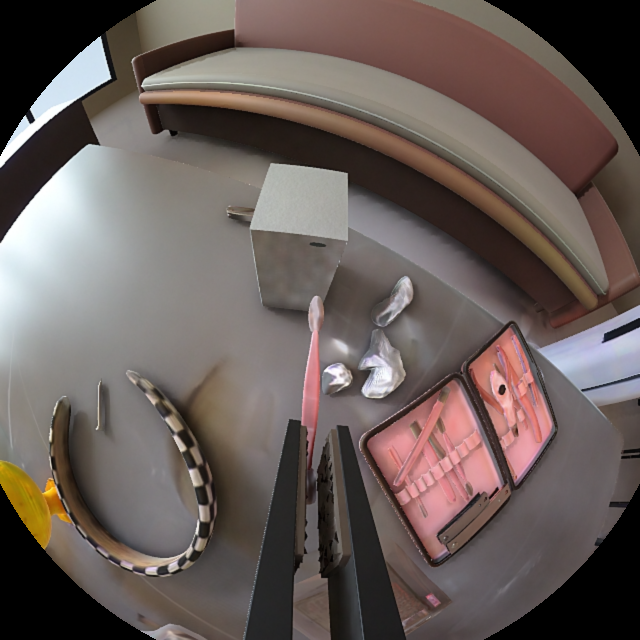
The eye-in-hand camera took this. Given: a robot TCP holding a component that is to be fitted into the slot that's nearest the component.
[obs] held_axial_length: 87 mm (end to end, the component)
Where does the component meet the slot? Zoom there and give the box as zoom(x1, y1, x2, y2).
zoom(230, 190, 390, 350)
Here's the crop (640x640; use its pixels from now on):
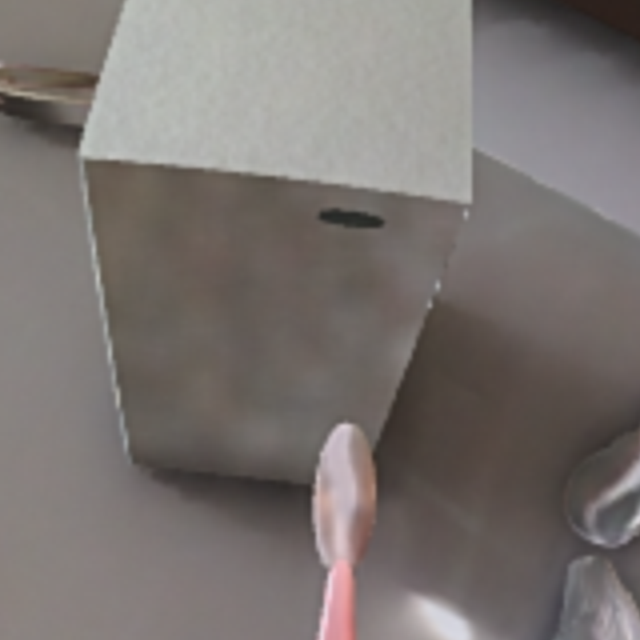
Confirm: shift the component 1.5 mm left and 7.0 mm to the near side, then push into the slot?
Yes. It's already straight, so go ahead.
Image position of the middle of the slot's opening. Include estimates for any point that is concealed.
(351, 219)
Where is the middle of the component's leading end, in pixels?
(348, 426)
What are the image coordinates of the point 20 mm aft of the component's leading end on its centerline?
(339, 601)
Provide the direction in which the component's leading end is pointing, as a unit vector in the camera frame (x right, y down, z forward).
[0.04, -0.93, 0.35]
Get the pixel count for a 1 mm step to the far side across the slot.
5.2
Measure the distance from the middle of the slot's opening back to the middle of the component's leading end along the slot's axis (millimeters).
23.2 mm
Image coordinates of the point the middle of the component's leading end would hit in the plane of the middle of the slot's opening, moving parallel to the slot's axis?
(361, 255)
